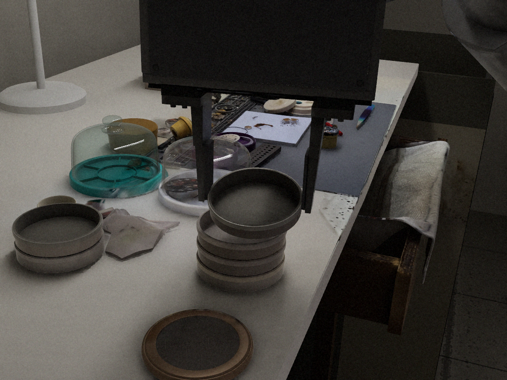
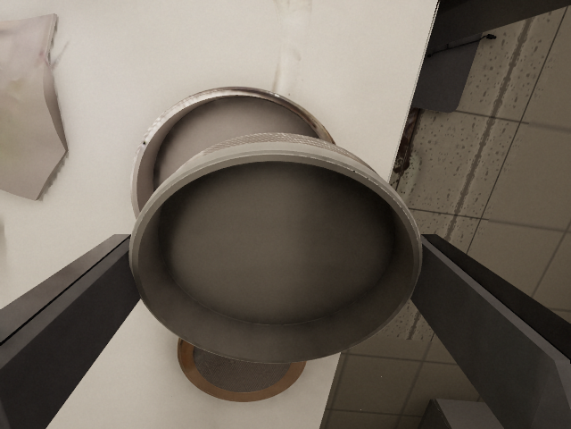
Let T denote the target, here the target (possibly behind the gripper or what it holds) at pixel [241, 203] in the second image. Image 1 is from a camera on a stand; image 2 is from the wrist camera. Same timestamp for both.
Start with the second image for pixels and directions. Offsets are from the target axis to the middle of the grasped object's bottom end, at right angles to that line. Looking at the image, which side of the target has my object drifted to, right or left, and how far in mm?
Right, 12.2 mm
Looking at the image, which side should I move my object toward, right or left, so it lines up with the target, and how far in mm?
Left, 12.2 mm
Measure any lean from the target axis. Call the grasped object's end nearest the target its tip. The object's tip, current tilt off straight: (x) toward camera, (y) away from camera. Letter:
x
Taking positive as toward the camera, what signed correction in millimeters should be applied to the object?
+6.2 mm
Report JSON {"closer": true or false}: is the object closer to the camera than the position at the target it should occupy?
{"closer": false}
